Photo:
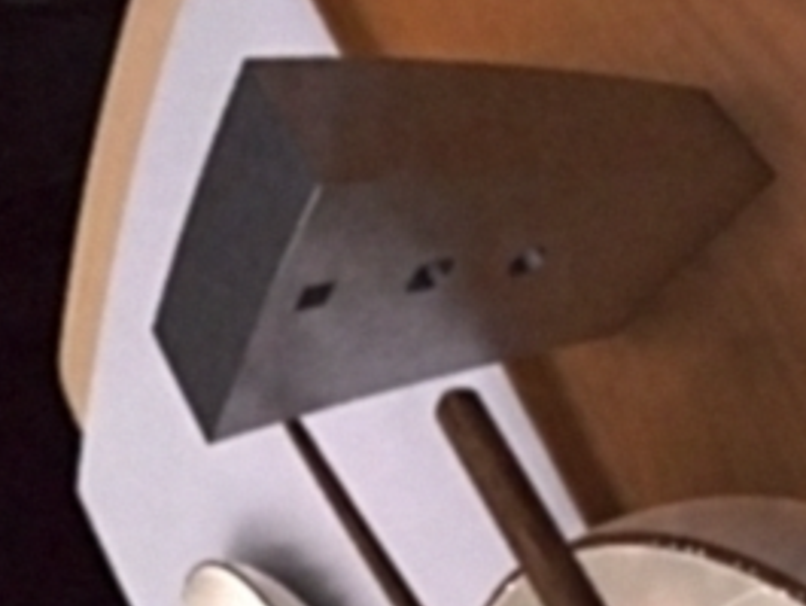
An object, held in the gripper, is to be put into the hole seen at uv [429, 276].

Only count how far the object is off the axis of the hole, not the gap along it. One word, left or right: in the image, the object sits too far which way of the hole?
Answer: left
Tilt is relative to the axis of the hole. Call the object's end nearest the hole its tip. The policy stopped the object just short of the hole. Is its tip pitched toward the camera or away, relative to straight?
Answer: Its tip is pitched away from the camera.
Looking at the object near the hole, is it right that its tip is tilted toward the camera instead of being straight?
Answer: No
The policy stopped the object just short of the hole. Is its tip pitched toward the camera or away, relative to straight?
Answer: Its tip is pitched away from the camera.
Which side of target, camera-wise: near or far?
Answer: Near.
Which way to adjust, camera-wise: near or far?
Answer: Far.
